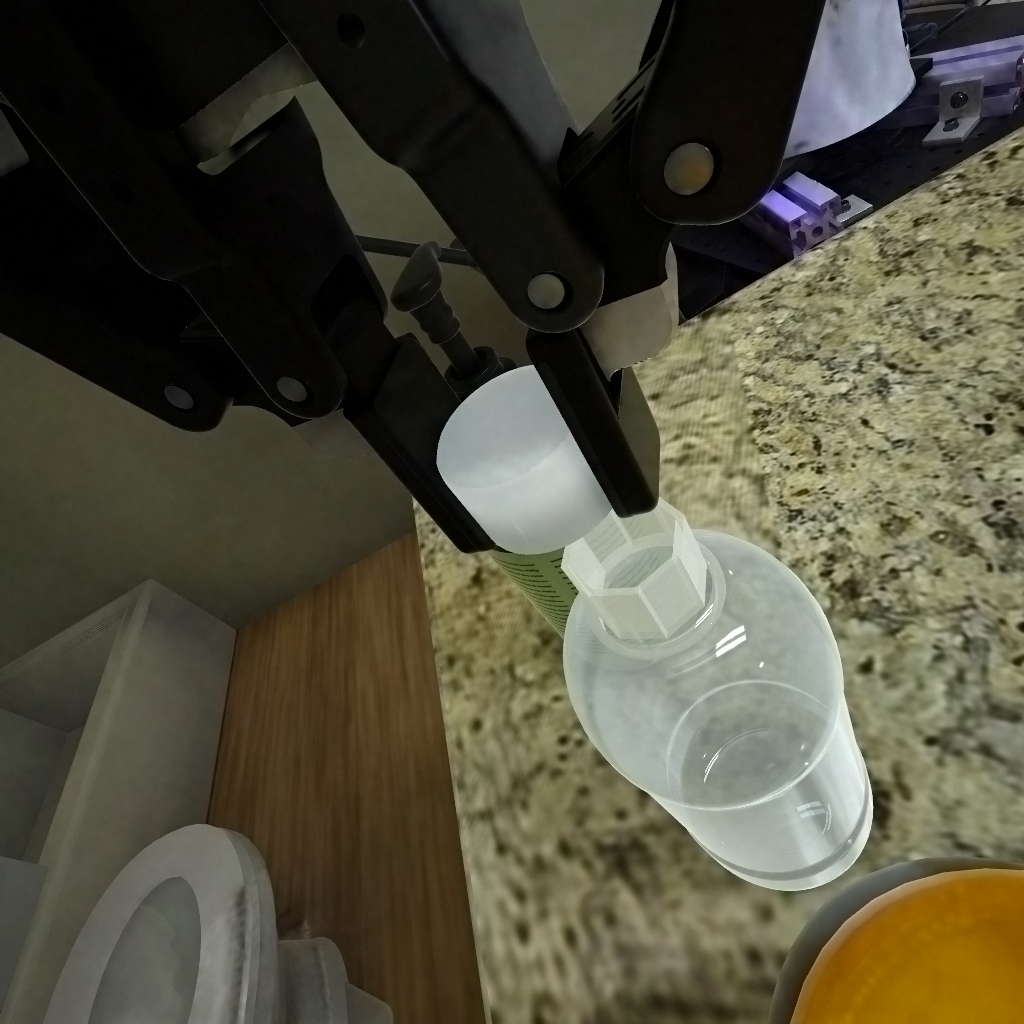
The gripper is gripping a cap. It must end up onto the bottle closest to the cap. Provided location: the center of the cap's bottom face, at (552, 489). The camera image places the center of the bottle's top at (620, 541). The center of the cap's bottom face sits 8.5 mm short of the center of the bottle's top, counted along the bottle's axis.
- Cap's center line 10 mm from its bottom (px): (527, 454)
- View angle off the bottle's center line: 41 degrees
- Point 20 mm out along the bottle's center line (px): (577, 470)
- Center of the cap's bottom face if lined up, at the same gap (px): (603, 513)
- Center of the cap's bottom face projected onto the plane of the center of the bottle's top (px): (570, 516)

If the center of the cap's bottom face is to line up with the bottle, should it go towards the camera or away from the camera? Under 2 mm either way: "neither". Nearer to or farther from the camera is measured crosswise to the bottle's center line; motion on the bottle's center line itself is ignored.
Towards

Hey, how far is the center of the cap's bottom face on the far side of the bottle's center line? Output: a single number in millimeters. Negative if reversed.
12.3
